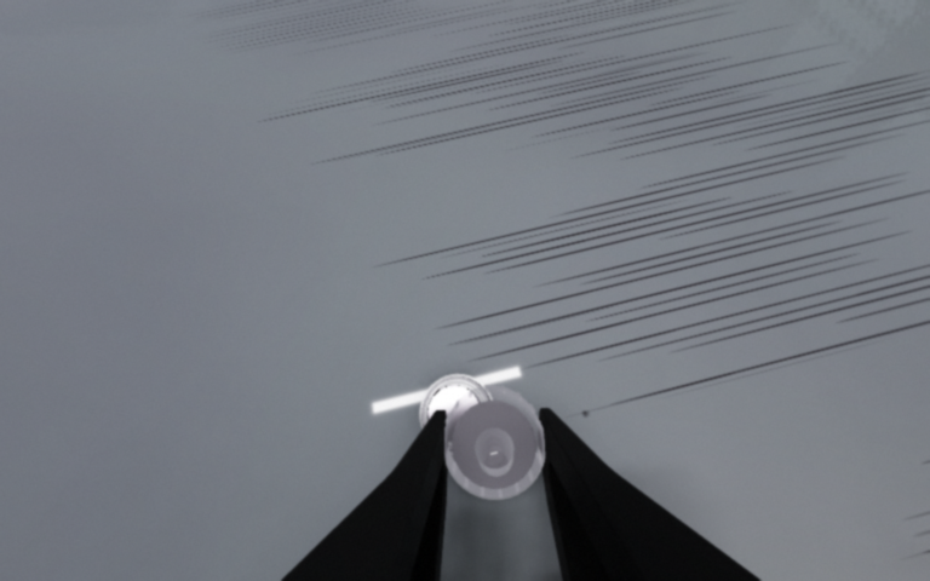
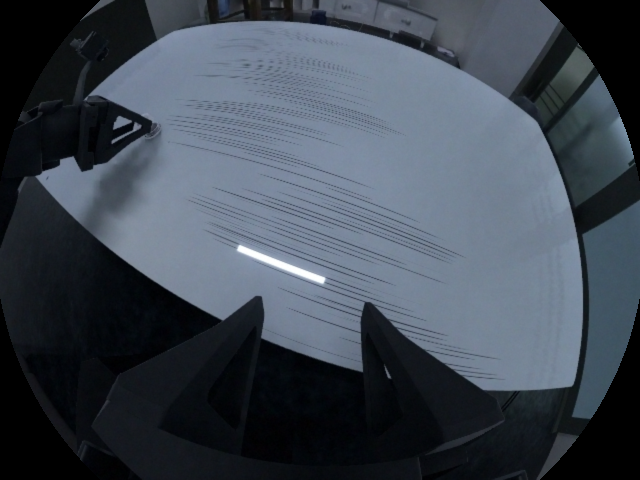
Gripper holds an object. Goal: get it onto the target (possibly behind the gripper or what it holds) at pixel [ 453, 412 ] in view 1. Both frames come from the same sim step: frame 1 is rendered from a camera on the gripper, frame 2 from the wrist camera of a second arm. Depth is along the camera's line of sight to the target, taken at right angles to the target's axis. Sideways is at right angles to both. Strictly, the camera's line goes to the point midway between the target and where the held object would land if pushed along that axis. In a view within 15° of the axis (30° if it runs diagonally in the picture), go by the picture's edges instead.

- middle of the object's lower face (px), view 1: [492, 433]
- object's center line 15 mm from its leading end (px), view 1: [494, 451]
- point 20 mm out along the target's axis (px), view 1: [448, 407]
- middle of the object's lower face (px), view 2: [146, 126]
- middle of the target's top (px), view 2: [150, 127]
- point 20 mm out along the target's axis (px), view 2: [144, 117]
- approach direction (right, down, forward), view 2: [-0.07, 0.35, 0.93]
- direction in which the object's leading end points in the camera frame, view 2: [0.08, 0.08, 0.99]
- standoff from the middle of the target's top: 14.0 mm
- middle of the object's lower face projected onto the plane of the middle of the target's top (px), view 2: [150, 133]
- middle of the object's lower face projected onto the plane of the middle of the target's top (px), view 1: [491, 433]

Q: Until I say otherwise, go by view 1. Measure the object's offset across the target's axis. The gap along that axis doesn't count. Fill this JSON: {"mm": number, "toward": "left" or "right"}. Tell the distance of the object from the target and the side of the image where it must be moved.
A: {"mm": 13.8, "toward": "left"}

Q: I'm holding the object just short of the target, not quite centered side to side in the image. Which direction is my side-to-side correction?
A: Leftward.

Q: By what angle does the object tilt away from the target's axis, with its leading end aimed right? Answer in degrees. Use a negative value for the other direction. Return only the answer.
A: -1

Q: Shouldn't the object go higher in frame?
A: Yes

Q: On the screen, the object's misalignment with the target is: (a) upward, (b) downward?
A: (b) downward

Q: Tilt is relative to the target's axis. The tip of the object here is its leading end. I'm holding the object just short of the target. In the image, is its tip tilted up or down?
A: Up

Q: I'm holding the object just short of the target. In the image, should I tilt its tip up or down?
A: Down
